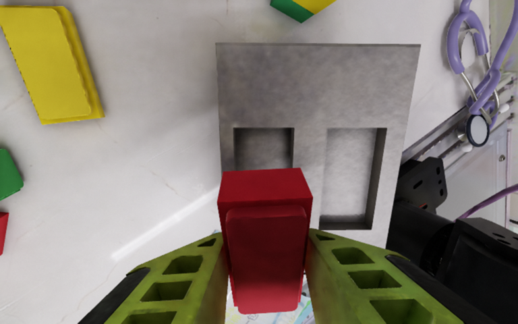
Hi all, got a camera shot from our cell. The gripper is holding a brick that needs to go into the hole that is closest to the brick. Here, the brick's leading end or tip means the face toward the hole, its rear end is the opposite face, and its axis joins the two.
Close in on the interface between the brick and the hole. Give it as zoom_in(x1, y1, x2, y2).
zoom_in(160, 44, 440, 324)
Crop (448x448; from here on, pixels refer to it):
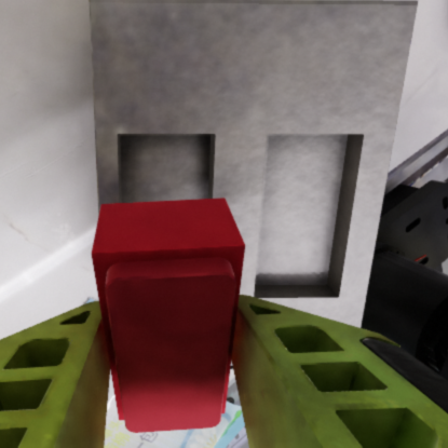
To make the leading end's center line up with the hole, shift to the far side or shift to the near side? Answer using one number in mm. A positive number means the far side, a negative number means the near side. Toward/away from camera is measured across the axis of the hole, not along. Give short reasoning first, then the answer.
Leading end at [165, 291], hole at [165, 221]
Gap along the axis ≈ 34.3 mm
Pushed straight in, it lands at [162, 244]
Its miss has a component of 23.0 px to the far side
Scale that way ≈ 2.35 px/mm
Offset = 23.0 / 2.35 = 9.8 mm
Answer: -9.8
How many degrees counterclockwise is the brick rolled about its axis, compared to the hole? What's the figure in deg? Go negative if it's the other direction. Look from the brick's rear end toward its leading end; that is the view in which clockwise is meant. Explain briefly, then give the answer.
Across its leading end, its midline runs from [112, 294] to [218, 288]
Matched to the hole, that would run from [112, 292] to [218, 289]
So it's rolled about 2° counterclockwise
Answer: 2
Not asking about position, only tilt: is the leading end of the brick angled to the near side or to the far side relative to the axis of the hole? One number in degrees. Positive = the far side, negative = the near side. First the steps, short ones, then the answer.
If it were straight, the brick would be seen about 31° from end-on
It's seen about 46° from end-on
Its rear end leans 46 - 31 = 15° to the far side, so its leading end points to the near side
Answer: -15
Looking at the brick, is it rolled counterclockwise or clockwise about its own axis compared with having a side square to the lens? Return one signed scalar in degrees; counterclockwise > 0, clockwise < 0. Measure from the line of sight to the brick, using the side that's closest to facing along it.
-2
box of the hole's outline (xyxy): [117, 133, 215, 299]
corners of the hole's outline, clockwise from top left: [117, 133], [215, 133], [208, 298], [121, 299]
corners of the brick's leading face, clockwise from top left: [100, 203], [225, 197], [213, 354], [121, 360]
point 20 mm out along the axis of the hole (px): [167, 241]
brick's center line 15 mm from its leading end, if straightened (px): [168, 323]
